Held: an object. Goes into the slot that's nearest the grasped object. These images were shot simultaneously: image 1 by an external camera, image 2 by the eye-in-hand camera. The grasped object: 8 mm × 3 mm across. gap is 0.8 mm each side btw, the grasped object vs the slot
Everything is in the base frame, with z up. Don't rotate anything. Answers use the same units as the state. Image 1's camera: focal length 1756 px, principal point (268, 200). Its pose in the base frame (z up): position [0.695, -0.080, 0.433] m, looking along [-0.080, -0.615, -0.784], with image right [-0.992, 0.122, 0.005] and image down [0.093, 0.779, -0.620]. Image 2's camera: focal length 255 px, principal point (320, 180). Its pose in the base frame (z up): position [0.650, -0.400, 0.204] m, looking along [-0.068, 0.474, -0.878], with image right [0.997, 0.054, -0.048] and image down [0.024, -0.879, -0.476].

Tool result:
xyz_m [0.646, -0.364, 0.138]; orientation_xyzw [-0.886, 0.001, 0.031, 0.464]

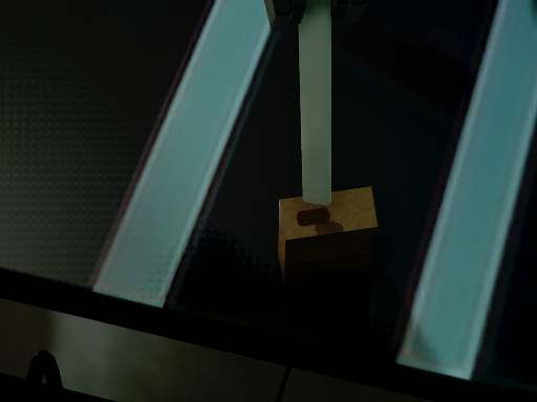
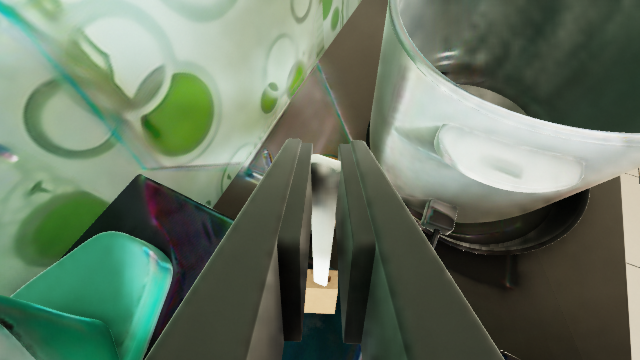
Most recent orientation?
[-0.886, 0.001, 0.031, 0.464]

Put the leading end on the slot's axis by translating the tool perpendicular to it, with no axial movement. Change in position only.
[0.001, 0.004, -0.002]
